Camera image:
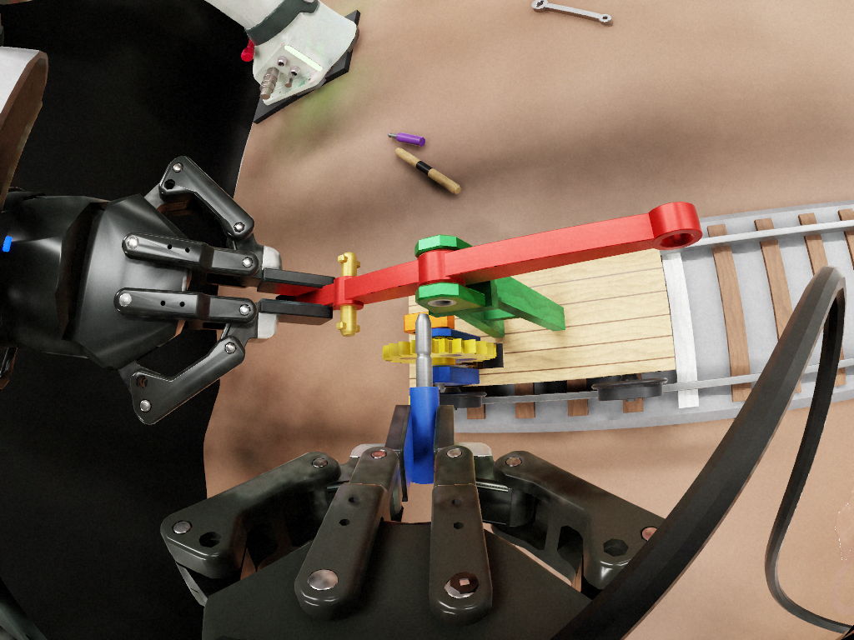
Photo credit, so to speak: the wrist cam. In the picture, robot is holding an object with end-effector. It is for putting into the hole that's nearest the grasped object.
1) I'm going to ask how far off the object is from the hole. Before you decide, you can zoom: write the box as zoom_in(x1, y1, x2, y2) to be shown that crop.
zoom_in(370, 280, 490, 400)
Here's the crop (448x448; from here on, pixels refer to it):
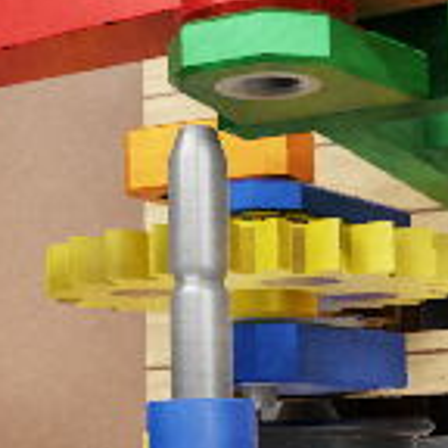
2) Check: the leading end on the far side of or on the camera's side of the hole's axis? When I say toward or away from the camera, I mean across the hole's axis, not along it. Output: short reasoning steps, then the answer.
Leading end at (197, 128), hole at (268, 85)
Gap along the axis ≈ 3.0 mm
Pushed straight in, it lands at (196, 104)
Its miss has a component of 17.0 px away from the camera
Scale that way ≈ 2.1 px/mm
Offset = 17.0 / 2.1 = 8.1 mm
Answer: far side
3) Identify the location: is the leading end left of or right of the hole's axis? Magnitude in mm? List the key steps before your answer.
Leading end at (197, 128), hole at (268, 85)
Gap along the axis ≈ 3.0 mm
Pushed straight in, it lands at (196, 104)
Its miss has a component of 71.8 px left
Scale that way ≈ 8.8 px/mm
Offset = 71.8 / 8.8 = 8.2 mm
Answer: 8.2 mm left
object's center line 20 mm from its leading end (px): (200, 300)
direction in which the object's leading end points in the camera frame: [-0.02, -0.98, 0.21]
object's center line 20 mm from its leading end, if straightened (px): (200, 300)
